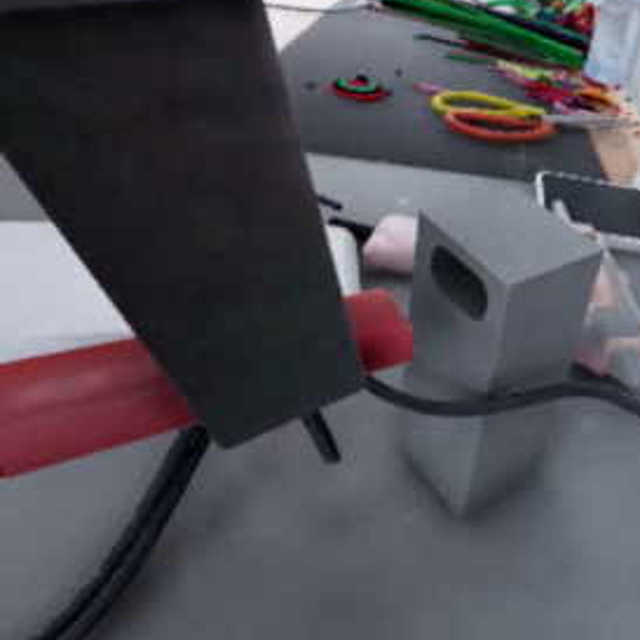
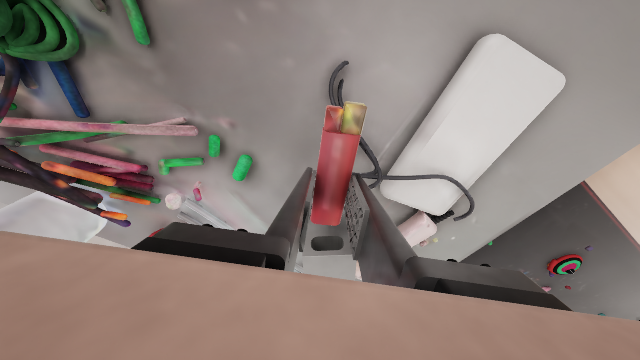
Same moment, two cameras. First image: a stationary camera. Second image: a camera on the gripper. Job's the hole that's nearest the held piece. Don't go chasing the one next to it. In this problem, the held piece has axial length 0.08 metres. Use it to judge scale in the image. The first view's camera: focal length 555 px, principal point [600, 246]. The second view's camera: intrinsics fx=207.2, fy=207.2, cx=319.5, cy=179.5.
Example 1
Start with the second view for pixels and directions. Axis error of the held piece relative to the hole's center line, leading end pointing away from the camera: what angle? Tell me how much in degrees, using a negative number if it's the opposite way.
0
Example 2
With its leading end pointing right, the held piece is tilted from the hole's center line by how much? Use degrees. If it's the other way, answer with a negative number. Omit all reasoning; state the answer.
-9
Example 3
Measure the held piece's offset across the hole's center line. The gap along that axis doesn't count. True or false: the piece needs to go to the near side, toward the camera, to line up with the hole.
True
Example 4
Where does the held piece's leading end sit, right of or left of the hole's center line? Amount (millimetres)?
left, 1 mm
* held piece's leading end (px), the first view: [398, 323]
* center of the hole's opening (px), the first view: [457, 283]
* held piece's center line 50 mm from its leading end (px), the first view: [124, 389]
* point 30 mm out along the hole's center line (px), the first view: [342, 322]
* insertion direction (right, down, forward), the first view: [0.65, -0.24, 0.72]
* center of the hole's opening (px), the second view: [327, 243]
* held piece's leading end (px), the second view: [325, 220]
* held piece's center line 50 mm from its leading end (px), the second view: [337, 156]
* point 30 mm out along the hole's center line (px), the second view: [326, 210]
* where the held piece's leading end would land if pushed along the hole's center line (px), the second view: [325, 237]
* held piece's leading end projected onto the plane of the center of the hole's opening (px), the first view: [457, 301]
